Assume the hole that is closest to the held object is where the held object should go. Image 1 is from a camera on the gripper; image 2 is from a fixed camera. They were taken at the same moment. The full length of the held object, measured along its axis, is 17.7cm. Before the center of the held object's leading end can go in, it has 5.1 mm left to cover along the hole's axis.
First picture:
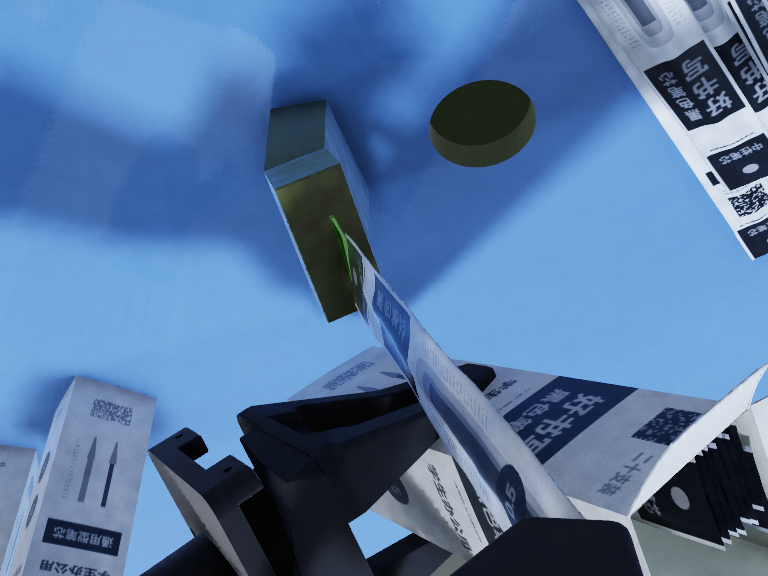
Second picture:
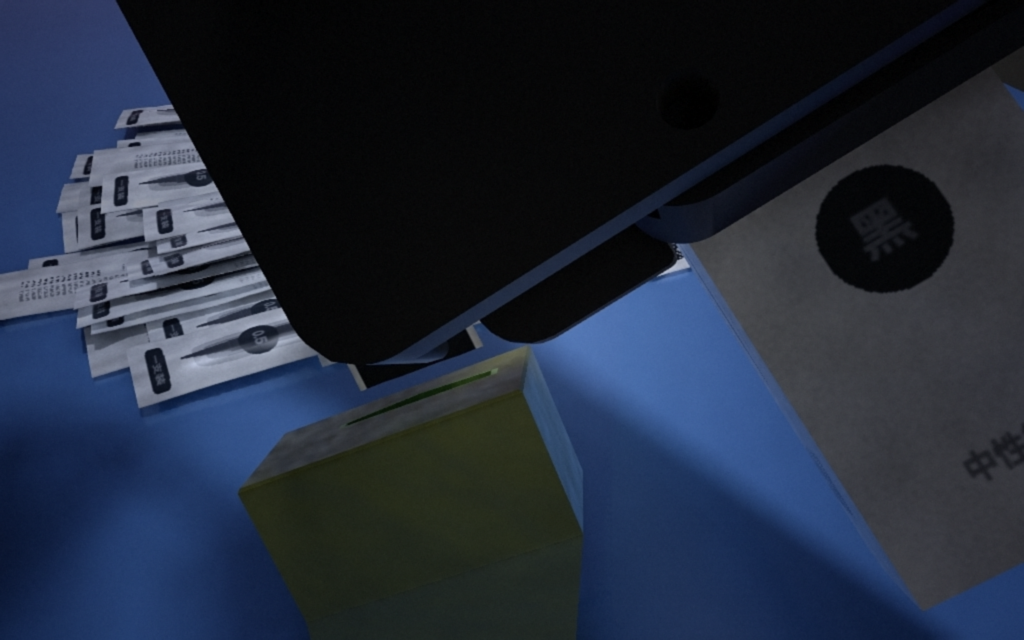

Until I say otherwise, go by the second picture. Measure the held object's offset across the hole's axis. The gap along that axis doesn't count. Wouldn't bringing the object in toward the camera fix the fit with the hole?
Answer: No
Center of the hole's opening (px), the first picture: [348, 255]
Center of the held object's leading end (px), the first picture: [350, 269]
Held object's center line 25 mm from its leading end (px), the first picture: [367, 292]
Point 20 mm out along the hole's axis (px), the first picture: [362, 274]
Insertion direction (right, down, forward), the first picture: [-0.26, -0.35, 0.90]
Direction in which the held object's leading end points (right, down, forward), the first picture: [-0.24, -0.30, 0.92]
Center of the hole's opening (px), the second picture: [418, 397]
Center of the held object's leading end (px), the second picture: [420, 369]
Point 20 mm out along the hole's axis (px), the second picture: [370, 294]
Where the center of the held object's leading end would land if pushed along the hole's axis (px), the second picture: [431, 395]
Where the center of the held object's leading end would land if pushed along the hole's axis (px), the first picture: [347, 264]
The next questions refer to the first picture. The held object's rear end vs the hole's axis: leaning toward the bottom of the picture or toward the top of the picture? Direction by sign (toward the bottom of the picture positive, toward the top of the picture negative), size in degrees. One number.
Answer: -3
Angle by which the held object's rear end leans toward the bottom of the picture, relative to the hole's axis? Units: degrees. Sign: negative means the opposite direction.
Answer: -3
